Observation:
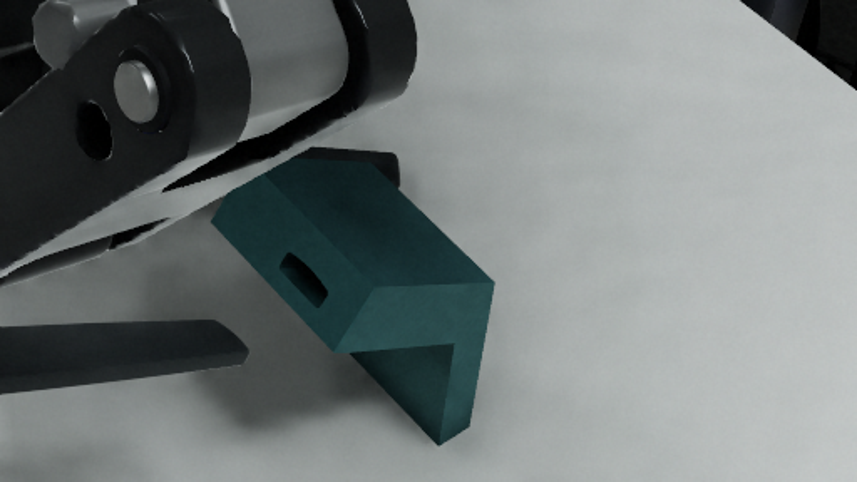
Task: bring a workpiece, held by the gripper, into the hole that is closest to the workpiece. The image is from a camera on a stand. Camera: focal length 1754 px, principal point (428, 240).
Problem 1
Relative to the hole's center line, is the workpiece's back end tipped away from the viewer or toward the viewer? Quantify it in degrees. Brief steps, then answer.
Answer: If it were straight, the workpiece would be seen about 42° from end-on
It's seen about 43° from end-on
Its back end leans 43 - 42 = 1° away from the viewer, so its leading end points toward the viewer
Answer: away, 1°

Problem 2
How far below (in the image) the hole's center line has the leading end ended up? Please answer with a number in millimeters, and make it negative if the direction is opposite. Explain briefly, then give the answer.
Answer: Leading end at (233, 341), hole at (304, 278)
Gap along the axis ≈ 20.0 mm
Pushed straight in, it lands at (311, 335)
Its miss has a component of 56.8 px toward the bottom of the picture
Scale that way ≈ 5.76 px/mm
Offset = 56.8 / 5.76 = 9.9 mm
Answer: +9.9
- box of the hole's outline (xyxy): [280, 253, 327, 307]
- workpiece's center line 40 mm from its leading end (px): (47, 353)
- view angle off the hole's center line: 40°
